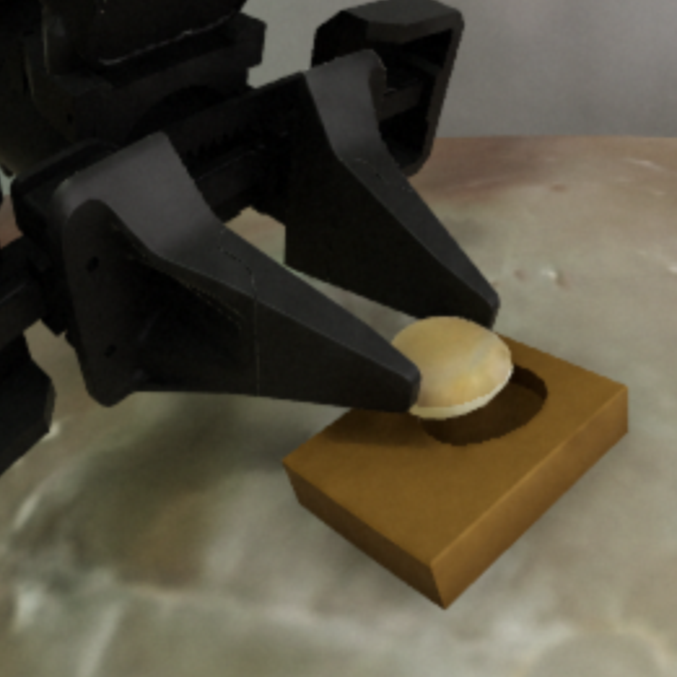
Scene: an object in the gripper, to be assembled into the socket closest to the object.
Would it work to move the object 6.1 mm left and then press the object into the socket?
Not yet. That move goes the wrong way. Swing the object's rear end 6 degrees left and 5 degrees away from the camera, pivoting on its lower end. Move the object 6.1 mm right. Then push it straight in.

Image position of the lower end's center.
(446, 380)

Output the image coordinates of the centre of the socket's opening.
(477, 398)

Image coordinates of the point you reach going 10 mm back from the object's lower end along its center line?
(445, 344)

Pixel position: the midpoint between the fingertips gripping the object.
(460, 352)

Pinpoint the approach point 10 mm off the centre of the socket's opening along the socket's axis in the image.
(471, 361)

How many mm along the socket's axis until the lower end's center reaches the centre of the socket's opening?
6.5 mm

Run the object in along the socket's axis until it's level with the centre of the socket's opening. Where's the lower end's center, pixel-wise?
(450, 404)

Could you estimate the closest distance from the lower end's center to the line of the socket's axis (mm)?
6.2 mm
